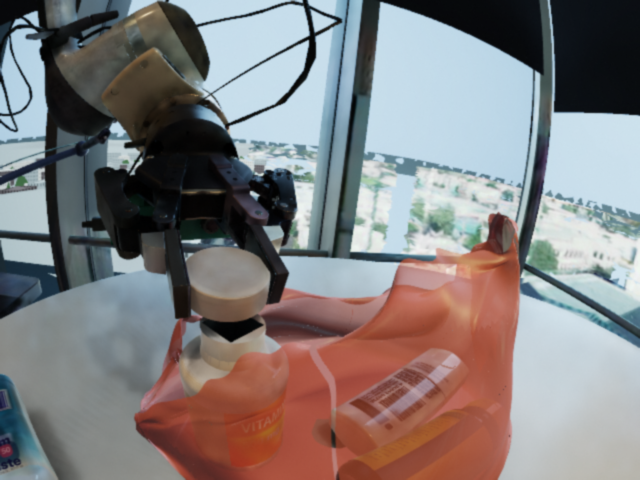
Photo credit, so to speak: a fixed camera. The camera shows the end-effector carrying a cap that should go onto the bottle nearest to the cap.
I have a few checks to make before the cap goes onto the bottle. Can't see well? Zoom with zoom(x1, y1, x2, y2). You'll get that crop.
zoom(160, 240, 290, 370)
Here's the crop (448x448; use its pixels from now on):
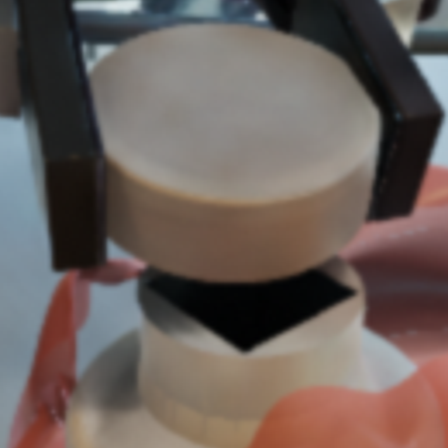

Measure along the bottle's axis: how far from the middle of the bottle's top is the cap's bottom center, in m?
0.013 m

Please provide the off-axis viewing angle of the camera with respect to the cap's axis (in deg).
51

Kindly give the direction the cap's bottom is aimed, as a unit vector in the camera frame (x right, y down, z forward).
[-0.22, 0.87, 0.44]

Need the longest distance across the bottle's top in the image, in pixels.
228

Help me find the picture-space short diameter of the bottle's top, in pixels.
125

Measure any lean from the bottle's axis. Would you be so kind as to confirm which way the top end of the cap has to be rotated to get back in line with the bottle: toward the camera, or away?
Away

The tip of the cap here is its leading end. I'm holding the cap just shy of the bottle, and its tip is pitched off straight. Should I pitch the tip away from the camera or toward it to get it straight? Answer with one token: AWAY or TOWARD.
TOWARD

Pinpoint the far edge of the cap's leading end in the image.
[229, 96]

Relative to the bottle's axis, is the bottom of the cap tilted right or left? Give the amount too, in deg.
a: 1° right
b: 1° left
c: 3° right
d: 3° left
d

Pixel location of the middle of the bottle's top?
[250, 288]

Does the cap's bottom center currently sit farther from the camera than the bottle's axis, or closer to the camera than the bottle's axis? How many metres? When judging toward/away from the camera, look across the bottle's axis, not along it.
0.006 m farther

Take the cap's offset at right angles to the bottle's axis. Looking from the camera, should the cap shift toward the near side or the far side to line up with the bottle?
Near side

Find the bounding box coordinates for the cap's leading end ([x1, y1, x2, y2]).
[80, 95, 369, 282]

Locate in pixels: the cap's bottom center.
[226, 179]

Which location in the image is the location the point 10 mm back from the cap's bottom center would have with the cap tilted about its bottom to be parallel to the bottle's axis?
[226, 110]

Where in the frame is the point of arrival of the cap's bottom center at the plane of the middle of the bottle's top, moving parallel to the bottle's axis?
[227, 263]
